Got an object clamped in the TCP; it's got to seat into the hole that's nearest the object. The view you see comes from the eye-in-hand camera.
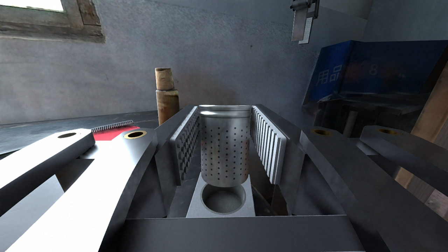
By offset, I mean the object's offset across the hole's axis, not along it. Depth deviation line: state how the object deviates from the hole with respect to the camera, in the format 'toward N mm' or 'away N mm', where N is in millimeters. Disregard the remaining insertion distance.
toward 17.6 mm

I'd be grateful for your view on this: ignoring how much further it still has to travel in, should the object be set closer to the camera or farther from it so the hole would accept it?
farther

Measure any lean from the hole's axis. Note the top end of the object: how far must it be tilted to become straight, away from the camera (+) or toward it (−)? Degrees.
-14°

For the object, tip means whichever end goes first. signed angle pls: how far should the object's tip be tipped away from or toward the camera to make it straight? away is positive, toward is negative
+14°
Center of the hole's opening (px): [223, 193]
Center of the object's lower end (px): [224, 175]
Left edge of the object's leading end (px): [201, 175]
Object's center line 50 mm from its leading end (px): [225, 110]
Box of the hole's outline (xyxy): [201, 178, 244, 212]
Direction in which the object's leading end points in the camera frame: [-0.01, 0.99, 0.14]
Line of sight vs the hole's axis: 43°
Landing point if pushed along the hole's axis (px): [224, 209]
